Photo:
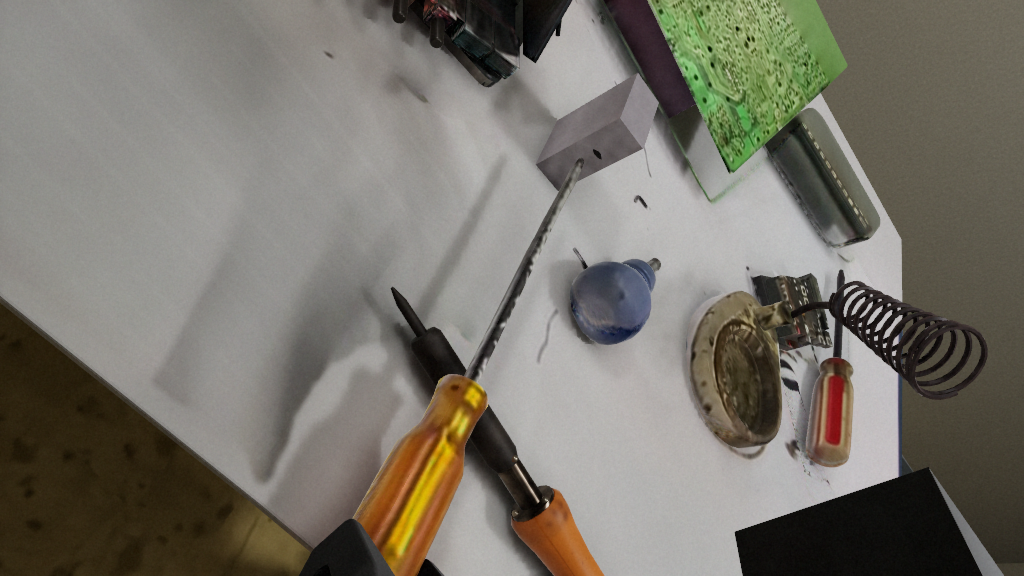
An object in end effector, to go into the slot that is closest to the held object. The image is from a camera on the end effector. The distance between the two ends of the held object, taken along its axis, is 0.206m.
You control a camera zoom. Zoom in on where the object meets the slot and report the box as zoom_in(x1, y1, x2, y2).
zoom_in(530, 110, 630, 210)
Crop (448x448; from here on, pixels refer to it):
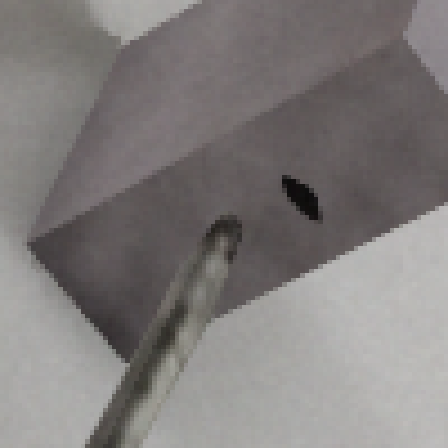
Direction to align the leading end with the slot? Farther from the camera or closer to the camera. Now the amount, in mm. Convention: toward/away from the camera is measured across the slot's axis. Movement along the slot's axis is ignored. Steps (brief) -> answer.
Leading end at [233, 219], slot at [303, 197]
Gap along the axis ≈ 11.1 mm
Pushed straight in, it lands at [260, 156]
Its miss has a component of 21.9 px closer to the camera
Scale that way ≈ 8.28 px/mm
Offset = 21.9 / 8.28 = 2.6 mm
So: farther, 2.6 mm
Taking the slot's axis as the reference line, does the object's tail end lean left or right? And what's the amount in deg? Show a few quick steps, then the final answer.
Leading end at [233, 219]
30 mm back along its center line: [134, 410]
If it were straight, that would be at [153, 407]
The difference has a component of 16.0 px left
At about 10.96 px/mm, that's 16.0 / 10.96 = 1.5 mm
Its tail end leans asin(1.5 / 30) = 3° that way, so its leading end points right
So: left, 3°
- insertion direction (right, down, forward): [0.31, -0.69, 0.65]
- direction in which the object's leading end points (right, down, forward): [0.37, -0.70, 0.61]
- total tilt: 4°
